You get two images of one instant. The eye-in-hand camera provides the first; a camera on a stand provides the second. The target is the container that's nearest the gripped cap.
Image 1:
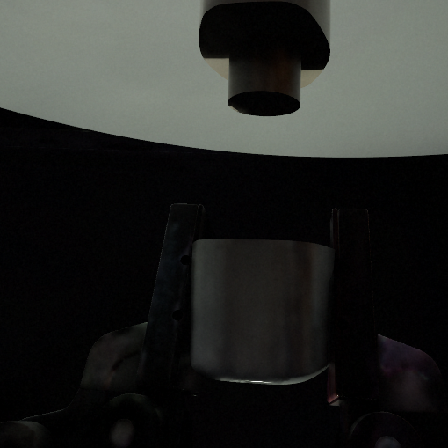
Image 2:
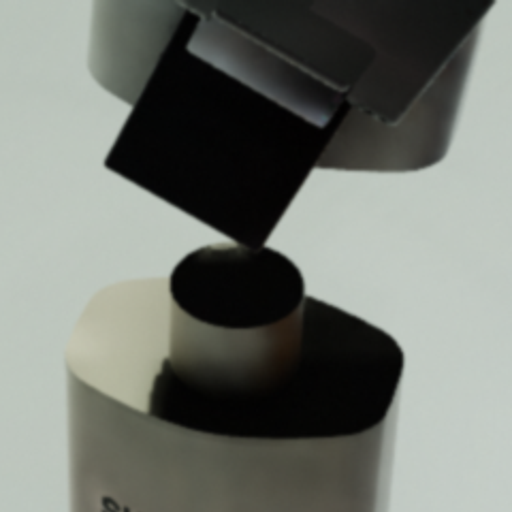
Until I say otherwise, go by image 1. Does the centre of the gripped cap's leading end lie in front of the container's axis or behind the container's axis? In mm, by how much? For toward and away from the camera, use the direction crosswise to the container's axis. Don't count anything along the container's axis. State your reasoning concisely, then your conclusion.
Image 1: leading end at [266, 250], container at [263, 105]
Image 2: leading end at [277, 79], container at [237, 283]
Let g be the gap along the axis, d the offset away from image 1's camera, and s the offset to the right in image 1
s ≈ 1.5 mm
In image 1 it looks 31.8 mm out along the axis: 0.95 g + 0.33 d = 31.8
In image 2 it looks 4.1 mm across the axis (right is positive): -0.93 d - 0.36 s = 4.1
Solving: g = 35.2 mm, d = -5.0 mm
Answer: 5.0 mm in front

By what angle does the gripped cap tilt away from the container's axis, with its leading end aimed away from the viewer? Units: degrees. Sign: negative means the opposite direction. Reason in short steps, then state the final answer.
If it were straight, the gripped cap would be seen about 91° from end-on
It's seen about 85° from end-on
Its tail end leans 91 - 85 = 6° toward the viewer, so its leading end points away from the viewer
Answer: +6

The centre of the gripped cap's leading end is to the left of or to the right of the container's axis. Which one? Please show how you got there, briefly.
Leading end at [266, 250], container at [263, 105]
Gap along the axis ≈ 35.3 mm
Pushed straight on, it lands at [270, 98]
Its miss has a component of 6.2 px to the right
Scale that way ≈ 4.15 px/mm
Offset = 6.2 / 4.15 = 1.5 mm
Answer: Right

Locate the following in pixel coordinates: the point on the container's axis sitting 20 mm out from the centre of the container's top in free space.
[261, 185]

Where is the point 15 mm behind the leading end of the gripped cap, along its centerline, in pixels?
[264, 319]

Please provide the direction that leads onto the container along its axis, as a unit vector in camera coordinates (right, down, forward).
[0.03, -0.99, 0.10]

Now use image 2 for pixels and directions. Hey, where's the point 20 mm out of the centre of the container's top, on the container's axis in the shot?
[240, 163]

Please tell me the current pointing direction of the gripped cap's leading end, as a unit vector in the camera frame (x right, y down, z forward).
[-0.12, 0.69, 0.71]

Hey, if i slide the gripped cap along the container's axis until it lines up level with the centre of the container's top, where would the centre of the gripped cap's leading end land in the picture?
[267, 300]
